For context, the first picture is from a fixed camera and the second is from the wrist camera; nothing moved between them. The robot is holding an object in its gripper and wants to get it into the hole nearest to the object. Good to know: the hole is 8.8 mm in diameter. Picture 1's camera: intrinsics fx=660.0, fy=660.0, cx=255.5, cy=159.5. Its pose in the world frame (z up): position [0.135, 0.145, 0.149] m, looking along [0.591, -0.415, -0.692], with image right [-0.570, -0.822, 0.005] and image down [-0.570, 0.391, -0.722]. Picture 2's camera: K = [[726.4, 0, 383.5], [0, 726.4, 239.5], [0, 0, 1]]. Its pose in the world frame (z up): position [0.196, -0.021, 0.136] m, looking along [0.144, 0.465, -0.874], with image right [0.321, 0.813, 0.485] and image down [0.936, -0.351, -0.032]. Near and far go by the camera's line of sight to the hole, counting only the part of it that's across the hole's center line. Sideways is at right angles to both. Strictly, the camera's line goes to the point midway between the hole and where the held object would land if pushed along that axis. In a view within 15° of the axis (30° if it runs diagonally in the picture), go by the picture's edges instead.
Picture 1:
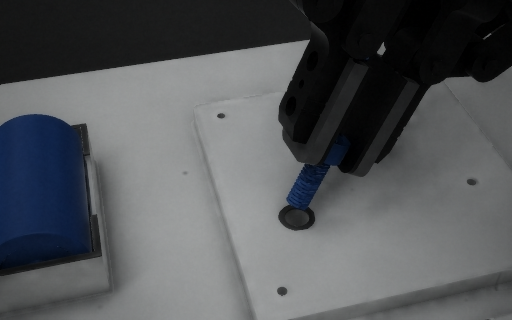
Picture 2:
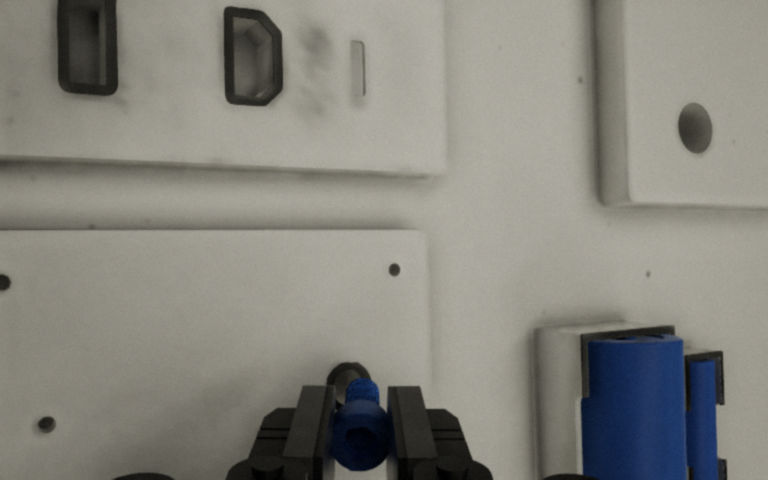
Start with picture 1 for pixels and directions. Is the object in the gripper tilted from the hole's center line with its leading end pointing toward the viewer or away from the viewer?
Toward
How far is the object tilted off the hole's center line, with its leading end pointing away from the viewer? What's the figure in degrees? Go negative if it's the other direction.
-20
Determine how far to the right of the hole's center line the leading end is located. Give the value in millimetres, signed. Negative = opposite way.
-0.6
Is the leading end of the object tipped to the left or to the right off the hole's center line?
Left
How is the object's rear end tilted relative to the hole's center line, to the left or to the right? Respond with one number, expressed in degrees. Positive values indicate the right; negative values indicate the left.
22
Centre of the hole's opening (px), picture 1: (296, 216)
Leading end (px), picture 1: (296, 203)
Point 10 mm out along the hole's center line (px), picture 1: (298, 197)
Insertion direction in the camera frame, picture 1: [-0.01, 0.72, 0.69]
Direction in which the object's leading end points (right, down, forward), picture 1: [-0.40, 0.82, 0.40]
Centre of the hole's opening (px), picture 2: (349, 387)
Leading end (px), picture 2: (362, 393)
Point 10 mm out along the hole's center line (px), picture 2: (367, 393)
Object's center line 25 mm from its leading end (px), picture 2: (362, 435)
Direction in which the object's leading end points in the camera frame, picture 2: [-0.03, -0.15, 0.99]
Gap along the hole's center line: 6.4 mm
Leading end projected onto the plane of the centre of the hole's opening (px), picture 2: (350, 389)
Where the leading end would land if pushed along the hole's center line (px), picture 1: (295, 216)
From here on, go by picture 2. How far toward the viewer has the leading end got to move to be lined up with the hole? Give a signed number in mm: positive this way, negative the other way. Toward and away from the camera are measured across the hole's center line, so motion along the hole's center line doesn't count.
0.6
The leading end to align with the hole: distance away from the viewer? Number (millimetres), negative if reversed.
-0.6
